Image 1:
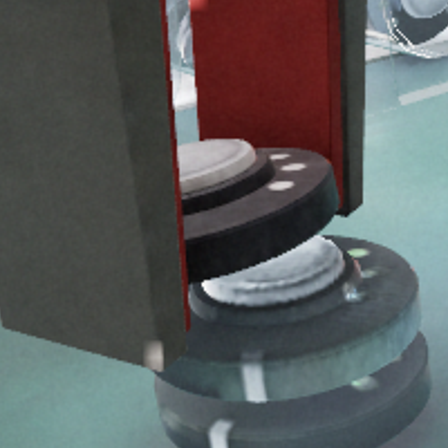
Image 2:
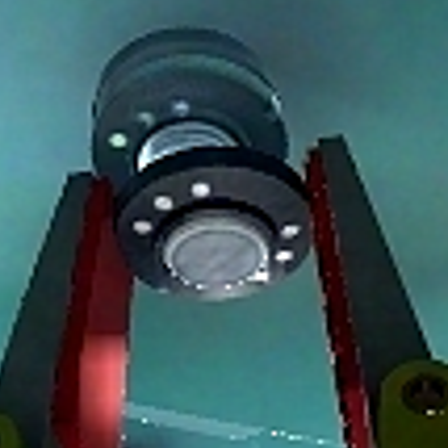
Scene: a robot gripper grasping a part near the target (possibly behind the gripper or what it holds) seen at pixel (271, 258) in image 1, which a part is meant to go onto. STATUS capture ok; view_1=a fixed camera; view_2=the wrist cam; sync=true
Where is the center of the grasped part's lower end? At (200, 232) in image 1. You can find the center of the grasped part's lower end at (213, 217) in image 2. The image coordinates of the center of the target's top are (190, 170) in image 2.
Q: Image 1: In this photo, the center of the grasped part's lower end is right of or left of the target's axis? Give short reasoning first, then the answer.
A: Leading end at (200, 232), target at (271, 258)
Gap along the axis ≈ 4.2 mm
Pushed straight on, it lands at (206, 261)
Its miss has a component of 64.4 px left
Scale that way ≈ 7.83 px/mm
Offset = 64.4 / 7.83 = 8.2 mm
Answer: left
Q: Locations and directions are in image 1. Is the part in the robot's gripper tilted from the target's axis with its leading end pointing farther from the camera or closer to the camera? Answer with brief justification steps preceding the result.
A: If it were straight, the part would be seen about 68° from end-on
It's seen about 72° from end-on
Its tail end leans 72 - 68 = 4° farther from the camera, so its leading end points closer to the camera
Answer: closer
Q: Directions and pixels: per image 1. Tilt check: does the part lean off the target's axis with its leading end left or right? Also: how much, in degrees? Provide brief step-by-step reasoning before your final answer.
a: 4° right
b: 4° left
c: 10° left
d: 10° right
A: Leading end at (200, 232)
10 mm back along its center line: (182, 158)
If it were straight, that would be at (187, 158)
The difference has a component of 5.5 px left
At about 8.01 px/mm, that's 5.5 / 8.01 = 0.7 mm
Its tail end leans asin(0.7 / 10) = 4° that way, so its leading end points right
Answer: a
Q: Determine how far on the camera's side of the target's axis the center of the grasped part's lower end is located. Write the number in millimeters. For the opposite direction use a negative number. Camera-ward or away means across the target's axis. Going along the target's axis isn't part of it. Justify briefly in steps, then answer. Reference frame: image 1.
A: Image 1: leading end at (200, 232), target at (271, 258)
Image 2: leading end at (213, 217), target at (190, 170)
Let g be the gap along the axis, d the offset away from image 1's camera, and s the offset to the right in image 1
s ≈ -8.2 mm
In image 1 it looks 4.7 mm out along the axis: 0.92 g + 0.4 d + 0.01 s = 4.7
In image 2 it looks 3.9 mm across the axis (right is positive): -0.72 d - 0.69 s = 3.9
Solving: g = 4.1 mm, d = 2.4 mm
Answer: -2.4
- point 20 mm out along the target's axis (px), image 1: (247, 108)
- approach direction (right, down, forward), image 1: [0.15, 0.94, 0.31]
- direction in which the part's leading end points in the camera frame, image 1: [0.22, 0.94, 0.25]
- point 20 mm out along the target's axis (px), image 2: (193, 249)
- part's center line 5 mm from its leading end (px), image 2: (215, 238)
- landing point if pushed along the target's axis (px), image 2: (212, 201)
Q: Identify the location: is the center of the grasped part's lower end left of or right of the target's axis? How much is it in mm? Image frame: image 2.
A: right, 3.8 mm
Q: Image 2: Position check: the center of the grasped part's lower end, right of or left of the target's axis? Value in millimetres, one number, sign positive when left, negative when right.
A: -3.8
